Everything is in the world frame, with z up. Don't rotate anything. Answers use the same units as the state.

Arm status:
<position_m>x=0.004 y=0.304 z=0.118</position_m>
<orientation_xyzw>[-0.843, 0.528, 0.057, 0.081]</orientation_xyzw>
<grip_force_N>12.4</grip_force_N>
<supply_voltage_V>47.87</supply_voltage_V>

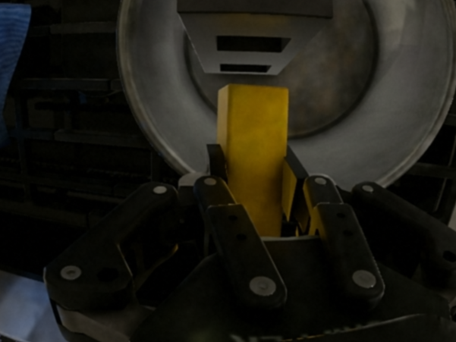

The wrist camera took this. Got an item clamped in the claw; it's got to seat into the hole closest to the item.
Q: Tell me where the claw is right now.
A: x=0.004 y=0.304 z=0.118
